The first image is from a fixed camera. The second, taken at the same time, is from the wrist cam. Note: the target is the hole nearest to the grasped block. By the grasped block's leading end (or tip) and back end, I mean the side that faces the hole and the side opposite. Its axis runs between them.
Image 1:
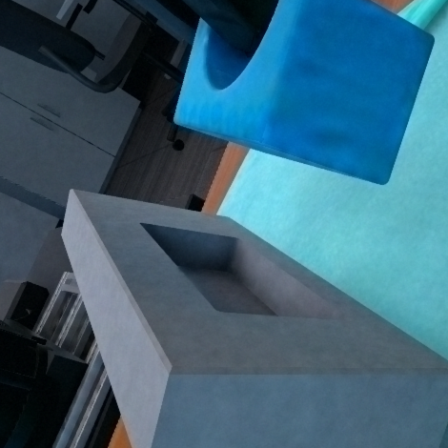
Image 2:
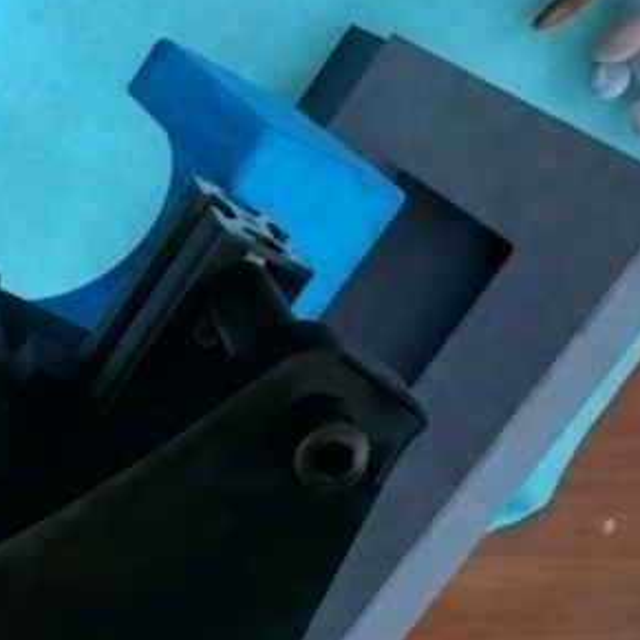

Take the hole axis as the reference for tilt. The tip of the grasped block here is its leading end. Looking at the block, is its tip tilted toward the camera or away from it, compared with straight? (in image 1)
toward
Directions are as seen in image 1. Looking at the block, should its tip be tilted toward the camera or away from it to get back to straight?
away
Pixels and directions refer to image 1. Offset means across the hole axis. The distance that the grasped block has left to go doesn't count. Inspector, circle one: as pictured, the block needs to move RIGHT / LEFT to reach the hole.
Left
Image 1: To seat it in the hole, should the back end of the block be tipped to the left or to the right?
left
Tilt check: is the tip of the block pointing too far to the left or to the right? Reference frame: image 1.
left
